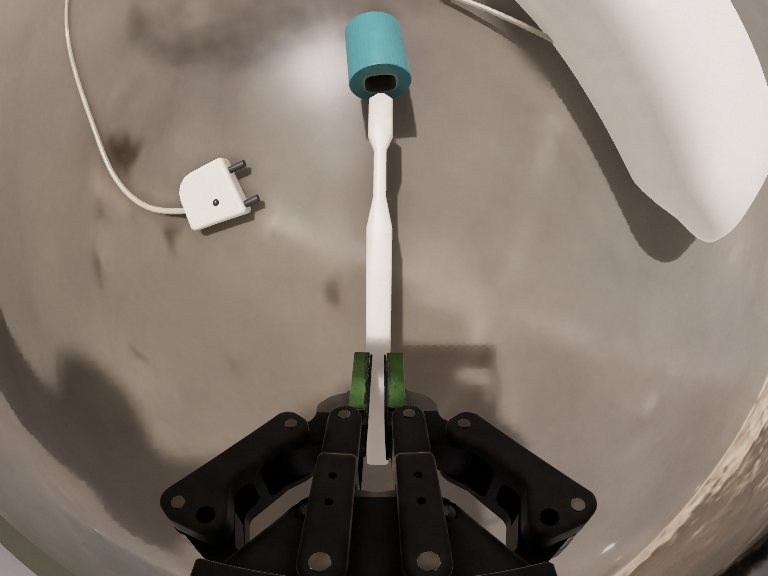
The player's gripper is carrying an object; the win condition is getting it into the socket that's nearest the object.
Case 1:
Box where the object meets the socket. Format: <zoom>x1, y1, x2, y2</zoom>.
<zoom>310, 20, 450, 160</zoom>
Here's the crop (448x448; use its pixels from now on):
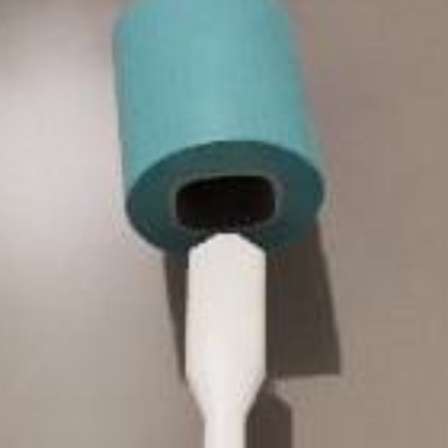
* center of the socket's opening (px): (225, 203)
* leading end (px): (227, 239)
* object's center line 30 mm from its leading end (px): (224, 407)
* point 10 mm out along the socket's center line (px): (232, 252)
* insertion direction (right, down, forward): [-0.11, -0.99, 0.08]
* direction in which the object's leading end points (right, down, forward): [0.01, -1.00, -0.04]
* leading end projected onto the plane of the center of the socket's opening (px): (226, 230)
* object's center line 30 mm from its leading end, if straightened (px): (248, 395)
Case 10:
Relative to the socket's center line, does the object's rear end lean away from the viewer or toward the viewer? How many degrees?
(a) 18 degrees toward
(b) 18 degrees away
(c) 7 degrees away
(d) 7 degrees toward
c
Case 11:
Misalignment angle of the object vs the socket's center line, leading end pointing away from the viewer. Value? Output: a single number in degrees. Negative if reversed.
-7
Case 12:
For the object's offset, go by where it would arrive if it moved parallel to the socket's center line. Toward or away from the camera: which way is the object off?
Away from the camera
